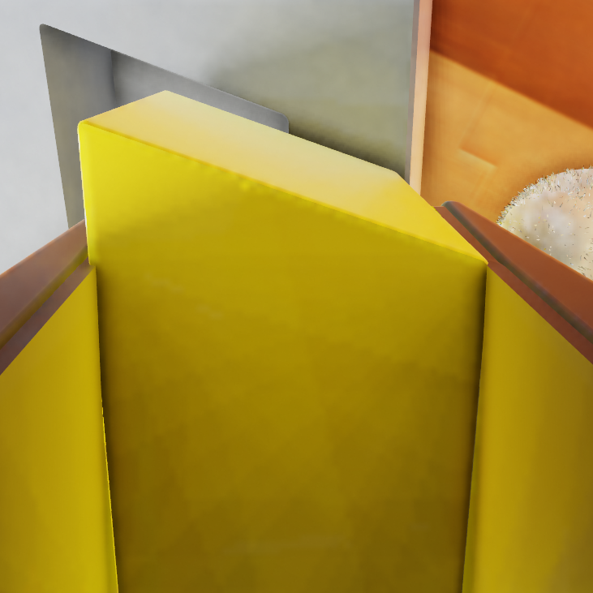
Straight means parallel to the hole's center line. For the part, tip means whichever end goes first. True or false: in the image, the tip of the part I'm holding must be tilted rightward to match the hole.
True
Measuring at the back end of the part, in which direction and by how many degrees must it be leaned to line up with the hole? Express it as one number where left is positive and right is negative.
+14°
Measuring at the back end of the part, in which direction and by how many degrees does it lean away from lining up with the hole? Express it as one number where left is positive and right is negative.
-14°
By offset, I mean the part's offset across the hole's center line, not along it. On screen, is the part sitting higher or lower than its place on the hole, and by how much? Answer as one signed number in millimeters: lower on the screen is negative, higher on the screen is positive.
-4 mm
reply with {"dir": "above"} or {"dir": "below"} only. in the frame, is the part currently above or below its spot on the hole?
{"dir": "below"}
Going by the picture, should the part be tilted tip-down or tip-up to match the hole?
tip-up
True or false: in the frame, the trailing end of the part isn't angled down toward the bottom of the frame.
True
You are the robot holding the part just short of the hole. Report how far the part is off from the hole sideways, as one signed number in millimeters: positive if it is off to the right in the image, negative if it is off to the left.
+16 mm
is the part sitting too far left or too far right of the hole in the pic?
too far right
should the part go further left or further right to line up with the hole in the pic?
further left
